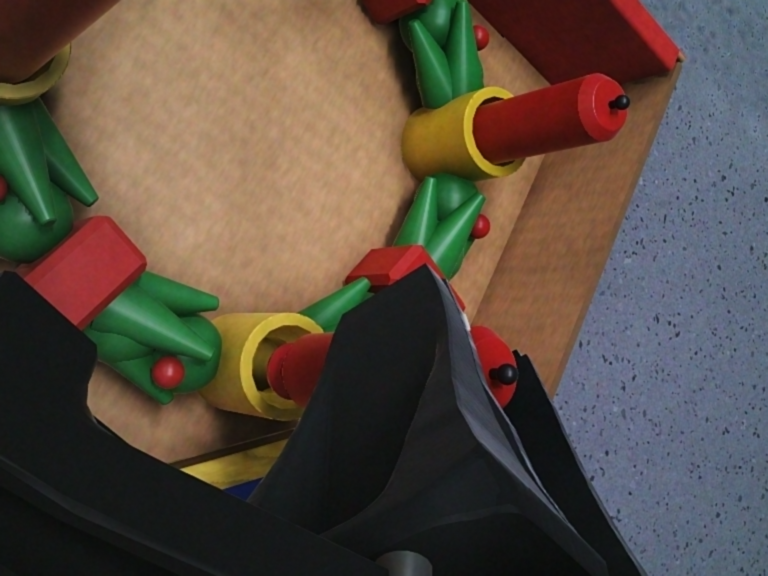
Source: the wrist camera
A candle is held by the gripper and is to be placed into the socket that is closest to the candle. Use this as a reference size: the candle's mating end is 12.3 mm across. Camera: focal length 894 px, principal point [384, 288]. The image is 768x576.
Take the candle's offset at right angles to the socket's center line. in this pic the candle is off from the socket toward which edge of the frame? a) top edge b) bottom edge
b
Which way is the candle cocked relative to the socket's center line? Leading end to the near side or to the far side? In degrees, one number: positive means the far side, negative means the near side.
-3.4
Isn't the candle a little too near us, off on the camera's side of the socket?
Yes
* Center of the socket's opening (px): [289, 366]
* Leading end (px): [287, 371]
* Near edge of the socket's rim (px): [252, 363]
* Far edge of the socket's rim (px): [324, 370]
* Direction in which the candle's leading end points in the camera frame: [-0.63, 0.06, 0.77]
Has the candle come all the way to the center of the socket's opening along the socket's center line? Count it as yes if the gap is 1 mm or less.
No
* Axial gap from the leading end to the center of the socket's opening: 4.3 mm
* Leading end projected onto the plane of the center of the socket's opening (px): [278, 370]
